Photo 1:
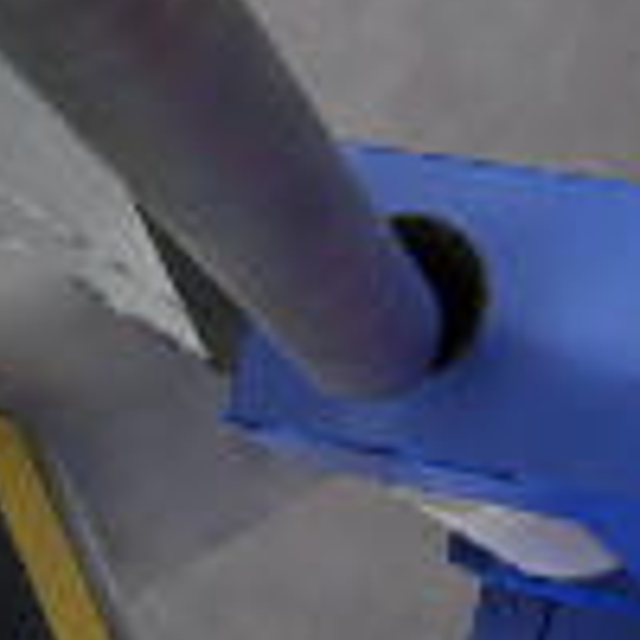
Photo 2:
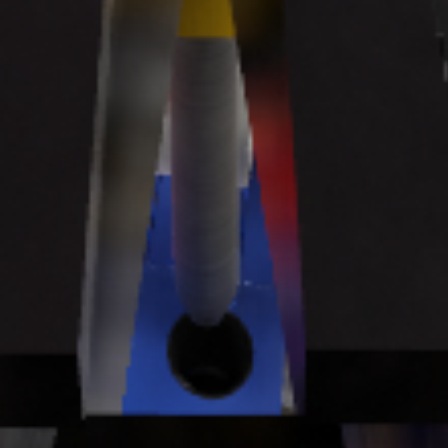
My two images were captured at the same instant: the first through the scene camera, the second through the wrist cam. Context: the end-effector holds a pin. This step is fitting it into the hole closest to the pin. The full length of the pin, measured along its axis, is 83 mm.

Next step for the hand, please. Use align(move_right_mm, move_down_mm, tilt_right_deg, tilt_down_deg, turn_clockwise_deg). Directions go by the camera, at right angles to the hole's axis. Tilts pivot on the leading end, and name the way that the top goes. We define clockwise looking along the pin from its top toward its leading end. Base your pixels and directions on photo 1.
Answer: align(0.1, -3.7, -4, 2, 0)
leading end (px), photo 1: [392, 362]
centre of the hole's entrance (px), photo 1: [400, 298]
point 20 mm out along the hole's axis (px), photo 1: [253, 146]
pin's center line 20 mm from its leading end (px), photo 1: [268, 204]
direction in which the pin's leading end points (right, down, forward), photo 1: [0.28, 0.22, 0.94]
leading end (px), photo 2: [206, 307]
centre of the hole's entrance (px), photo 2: [210, 351]
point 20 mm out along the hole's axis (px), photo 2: [220, 224]
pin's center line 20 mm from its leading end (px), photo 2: [204, 188]
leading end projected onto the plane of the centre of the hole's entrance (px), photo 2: [206, 315]
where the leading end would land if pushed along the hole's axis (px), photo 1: [399, 369]
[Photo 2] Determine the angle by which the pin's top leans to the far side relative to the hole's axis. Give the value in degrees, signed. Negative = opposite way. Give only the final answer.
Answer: -2.4
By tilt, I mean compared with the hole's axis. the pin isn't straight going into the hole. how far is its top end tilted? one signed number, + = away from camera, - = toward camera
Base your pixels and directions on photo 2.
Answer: -2.4°
